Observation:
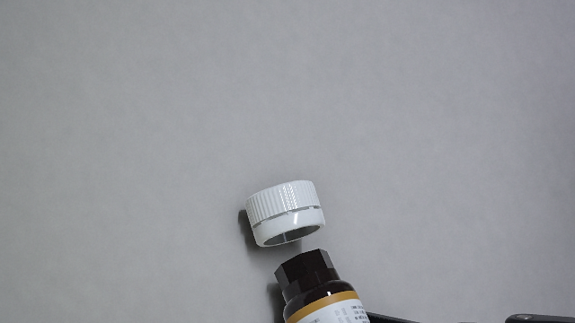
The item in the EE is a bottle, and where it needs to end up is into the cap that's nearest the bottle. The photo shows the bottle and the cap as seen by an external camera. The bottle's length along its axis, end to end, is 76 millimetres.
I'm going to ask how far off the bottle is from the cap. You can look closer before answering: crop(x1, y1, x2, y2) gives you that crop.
crop(220, 183, 360, 323)
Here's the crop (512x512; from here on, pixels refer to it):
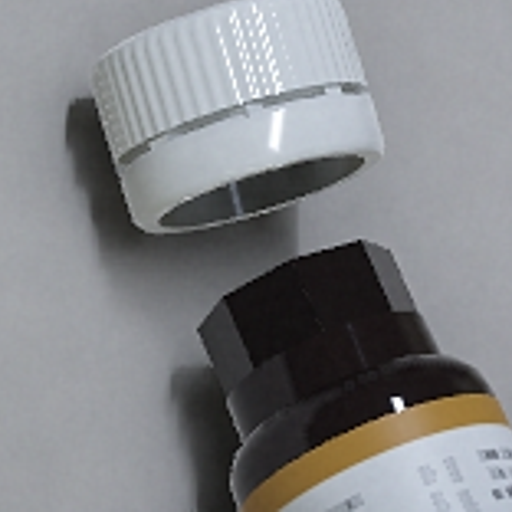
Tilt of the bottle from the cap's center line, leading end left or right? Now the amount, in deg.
7 deg left
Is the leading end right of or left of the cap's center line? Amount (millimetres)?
0.1 mm right
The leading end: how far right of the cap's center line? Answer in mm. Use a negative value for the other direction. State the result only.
0.1
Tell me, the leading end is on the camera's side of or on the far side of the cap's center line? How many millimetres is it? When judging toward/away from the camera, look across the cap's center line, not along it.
0.3 mm to the camera's side
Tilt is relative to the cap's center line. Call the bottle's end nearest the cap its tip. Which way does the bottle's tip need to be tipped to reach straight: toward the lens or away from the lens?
Toward the lens, by 6°.
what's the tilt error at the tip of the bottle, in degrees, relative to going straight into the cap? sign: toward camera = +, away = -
-6°
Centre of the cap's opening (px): (261, 191)
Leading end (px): (293, 288)
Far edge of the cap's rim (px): (266, 209)
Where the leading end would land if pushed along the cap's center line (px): (262, 190)
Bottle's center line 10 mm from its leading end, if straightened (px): (327, 399)
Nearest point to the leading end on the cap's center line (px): (291, 289)
